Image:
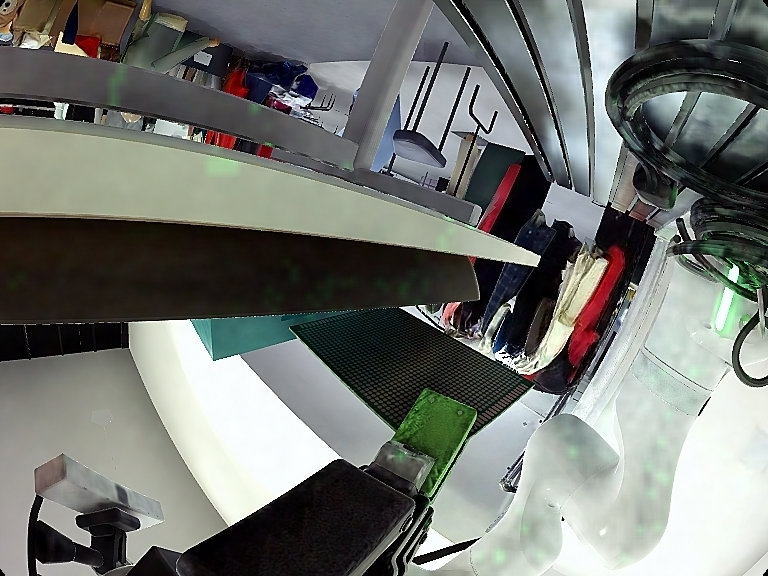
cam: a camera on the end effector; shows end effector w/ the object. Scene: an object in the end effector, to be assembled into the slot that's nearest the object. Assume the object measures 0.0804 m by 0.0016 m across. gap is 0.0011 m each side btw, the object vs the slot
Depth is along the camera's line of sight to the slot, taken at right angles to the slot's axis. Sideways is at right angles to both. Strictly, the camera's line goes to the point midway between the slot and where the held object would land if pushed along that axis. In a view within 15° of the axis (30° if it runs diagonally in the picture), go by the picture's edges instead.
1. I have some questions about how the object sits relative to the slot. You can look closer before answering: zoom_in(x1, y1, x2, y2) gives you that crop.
zoom_in(190, 170, 590, 570)
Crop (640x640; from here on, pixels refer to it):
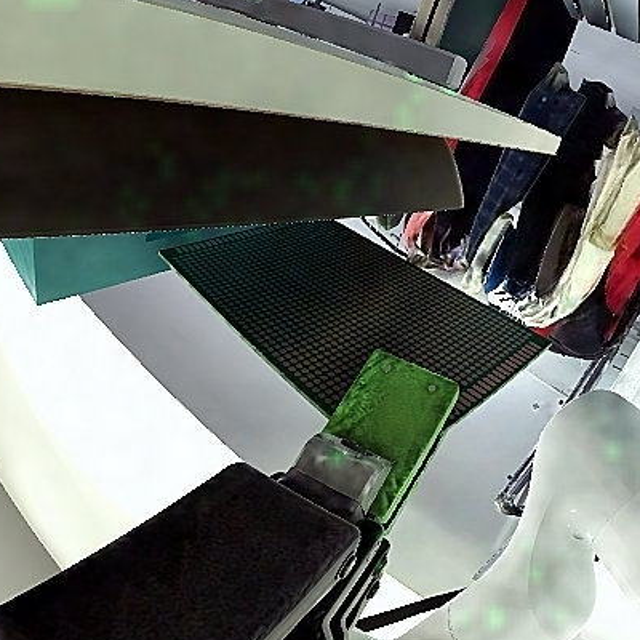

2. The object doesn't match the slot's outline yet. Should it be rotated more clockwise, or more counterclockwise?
It should be rotated more clockwise.

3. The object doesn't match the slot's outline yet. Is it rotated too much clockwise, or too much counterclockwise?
It's rotated too much counterclockwise.

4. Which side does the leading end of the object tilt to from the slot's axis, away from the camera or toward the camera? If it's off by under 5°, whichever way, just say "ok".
Away

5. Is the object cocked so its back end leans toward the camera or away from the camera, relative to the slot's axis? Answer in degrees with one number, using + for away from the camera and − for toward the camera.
-10

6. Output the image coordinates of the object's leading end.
(246, 231)

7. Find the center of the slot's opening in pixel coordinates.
(231, 218)

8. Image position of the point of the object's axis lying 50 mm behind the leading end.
(324, 287)

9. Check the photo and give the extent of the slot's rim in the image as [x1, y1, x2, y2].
[145, 198, 299, 242]

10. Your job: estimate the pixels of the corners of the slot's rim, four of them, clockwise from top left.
(146, 233), (299, 198), (298, 205), (145, 242)

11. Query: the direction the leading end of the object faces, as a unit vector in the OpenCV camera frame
[-0.63, -0.33, 0.70]

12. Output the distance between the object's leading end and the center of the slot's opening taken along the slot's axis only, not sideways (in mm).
9.0 mm

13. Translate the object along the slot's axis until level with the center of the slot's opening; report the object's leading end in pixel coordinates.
(233, 221)
